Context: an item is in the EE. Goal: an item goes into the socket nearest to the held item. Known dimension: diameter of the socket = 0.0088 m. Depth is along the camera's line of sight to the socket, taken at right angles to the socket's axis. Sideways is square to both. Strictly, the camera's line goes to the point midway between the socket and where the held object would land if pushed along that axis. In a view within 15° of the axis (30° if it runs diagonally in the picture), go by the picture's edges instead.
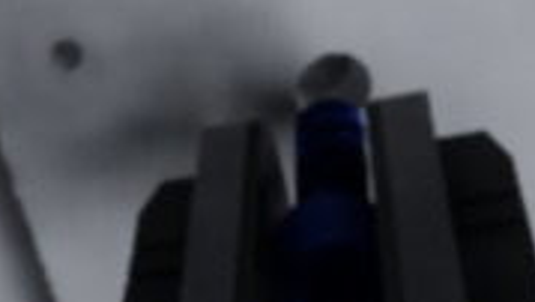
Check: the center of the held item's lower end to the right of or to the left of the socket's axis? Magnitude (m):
Left, 0.003 m

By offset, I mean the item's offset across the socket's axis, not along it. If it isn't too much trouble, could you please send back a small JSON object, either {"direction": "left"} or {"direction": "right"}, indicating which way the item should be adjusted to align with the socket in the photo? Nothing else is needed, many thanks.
{"direction": "right"}

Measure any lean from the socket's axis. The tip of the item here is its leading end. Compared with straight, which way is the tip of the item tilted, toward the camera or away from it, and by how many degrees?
Toward the camera, 5°

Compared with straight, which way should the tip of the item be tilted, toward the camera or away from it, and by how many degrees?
Away from the camera, 5°

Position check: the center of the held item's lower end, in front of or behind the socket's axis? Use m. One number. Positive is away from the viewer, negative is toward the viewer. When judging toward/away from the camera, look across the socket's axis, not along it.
0.002

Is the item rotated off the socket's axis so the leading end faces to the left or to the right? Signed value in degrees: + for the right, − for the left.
15

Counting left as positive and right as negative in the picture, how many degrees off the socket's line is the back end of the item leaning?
15°

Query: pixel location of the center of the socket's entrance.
(333, 89)

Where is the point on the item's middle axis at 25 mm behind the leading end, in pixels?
(335, 269)

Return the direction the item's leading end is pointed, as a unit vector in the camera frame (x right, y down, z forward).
[0.02, -0.60, 0.80]

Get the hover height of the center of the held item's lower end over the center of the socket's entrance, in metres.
0.004 m

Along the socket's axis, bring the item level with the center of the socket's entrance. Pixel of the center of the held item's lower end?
(322, 112)
